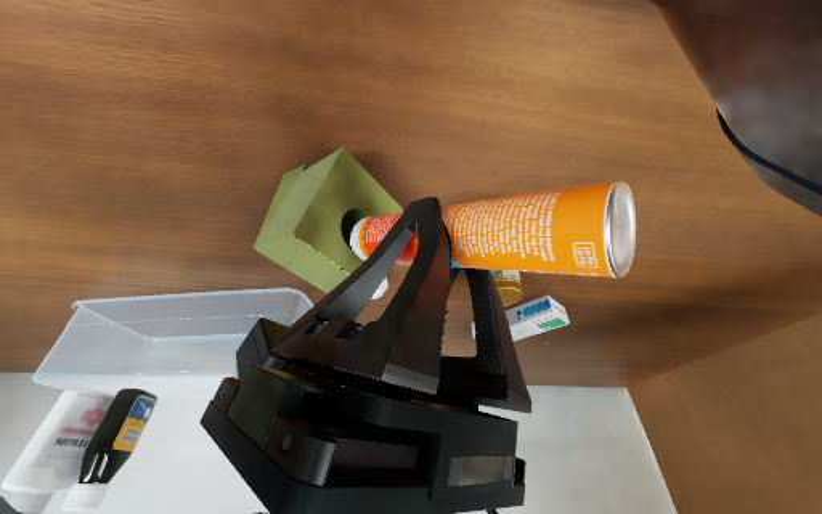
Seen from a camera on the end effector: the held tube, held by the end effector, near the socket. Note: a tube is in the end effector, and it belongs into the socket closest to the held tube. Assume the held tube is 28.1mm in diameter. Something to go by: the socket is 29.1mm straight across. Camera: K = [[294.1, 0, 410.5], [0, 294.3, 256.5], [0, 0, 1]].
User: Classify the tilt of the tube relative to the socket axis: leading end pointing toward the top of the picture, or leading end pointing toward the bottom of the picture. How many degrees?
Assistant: up, 6°

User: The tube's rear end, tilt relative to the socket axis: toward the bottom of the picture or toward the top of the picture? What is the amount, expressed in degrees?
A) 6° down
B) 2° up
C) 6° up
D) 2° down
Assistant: A

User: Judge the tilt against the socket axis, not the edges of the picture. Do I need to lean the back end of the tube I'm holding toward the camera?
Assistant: No.

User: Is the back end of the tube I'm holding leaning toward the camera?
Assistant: Yes.
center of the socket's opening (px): [359, 230]
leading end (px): [369, 239]
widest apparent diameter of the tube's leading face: 45 px
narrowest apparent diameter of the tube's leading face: 38 px
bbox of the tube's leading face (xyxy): [349, 216, 387, 262]
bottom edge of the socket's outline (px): [366, 252]
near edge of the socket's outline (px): [341, 235]
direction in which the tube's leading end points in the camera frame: [-0.66, -0.02, 0.75]
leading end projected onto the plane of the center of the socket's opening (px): [362, 241]
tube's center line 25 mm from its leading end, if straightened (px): [399, 232]
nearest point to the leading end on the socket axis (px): [367, 228]
